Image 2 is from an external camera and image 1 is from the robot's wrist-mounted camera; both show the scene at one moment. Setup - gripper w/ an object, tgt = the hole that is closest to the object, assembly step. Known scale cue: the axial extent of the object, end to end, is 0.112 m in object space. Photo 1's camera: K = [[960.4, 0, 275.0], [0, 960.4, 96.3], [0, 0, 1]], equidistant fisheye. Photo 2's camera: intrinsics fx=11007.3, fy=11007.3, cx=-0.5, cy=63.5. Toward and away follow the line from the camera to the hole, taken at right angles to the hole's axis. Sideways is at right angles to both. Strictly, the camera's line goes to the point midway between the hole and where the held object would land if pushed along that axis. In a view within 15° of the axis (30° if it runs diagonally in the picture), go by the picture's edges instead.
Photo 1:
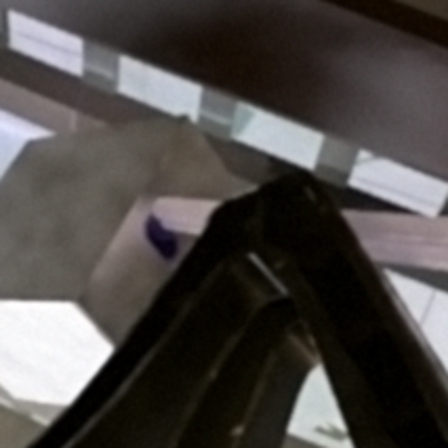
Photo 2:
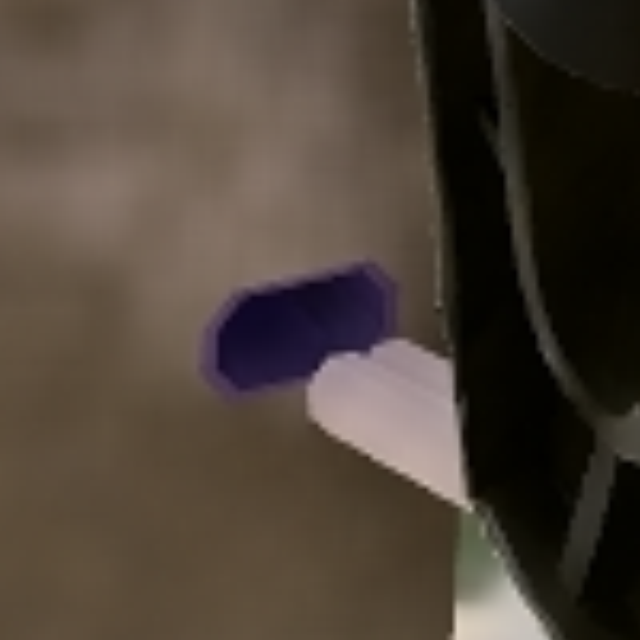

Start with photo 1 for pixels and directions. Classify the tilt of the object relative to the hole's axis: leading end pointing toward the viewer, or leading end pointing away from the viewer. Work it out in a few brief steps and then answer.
Leading end at x=165, y=213
30 mm back along its center line: x=326, y=231
If it were straight, that would be at x=353, y=197
The difference has a component of 23.8 px toward the viewer
At about 4.44 px/mm, that's 23.8 / 4.44 = 5.4 mm
Its tail end leans asin(5.4 / 30) = 10° that way, so its leading end points away from the viewer
Answer: away
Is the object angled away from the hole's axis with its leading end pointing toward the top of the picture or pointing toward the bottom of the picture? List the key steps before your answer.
Leading end at x=165, y=213
30 mm back along its center line: x=326, y=231
If it were straight, that would be at x=353, y=197
The difference has a component of 31.7 px toward the bottom of the picture
At about 8.51 px/mm, that's 31.7 / 8.51 = 3.7 mm
Its tail end leans asin(3.7 / 30) = 7° that way, so its leading end points toward the top of the picture
Answer: up
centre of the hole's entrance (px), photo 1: x=162, y=238
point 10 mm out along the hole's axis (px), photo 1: x=218, y=235
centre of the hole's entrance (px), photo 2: x=300, y=331
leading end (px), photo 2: x=366, y=386
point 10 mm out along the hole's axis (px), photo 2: x=431, y=459
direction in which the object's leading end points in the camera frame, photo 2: [-0.47, -0.23, 0.85]
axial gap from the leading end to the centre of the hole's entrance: 0.8 mm
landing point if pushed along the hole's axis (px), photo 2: x=355, y=376
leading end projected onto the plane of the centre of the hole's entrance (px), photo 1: x=160, y=213
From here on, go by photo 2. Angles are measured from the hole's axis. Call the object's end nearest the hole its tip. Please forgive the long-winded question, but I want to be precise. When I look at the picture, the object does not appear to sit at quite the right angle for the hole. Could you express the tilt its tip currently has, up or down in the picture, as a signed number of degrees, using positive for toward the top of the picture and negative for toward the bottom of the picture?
-10°
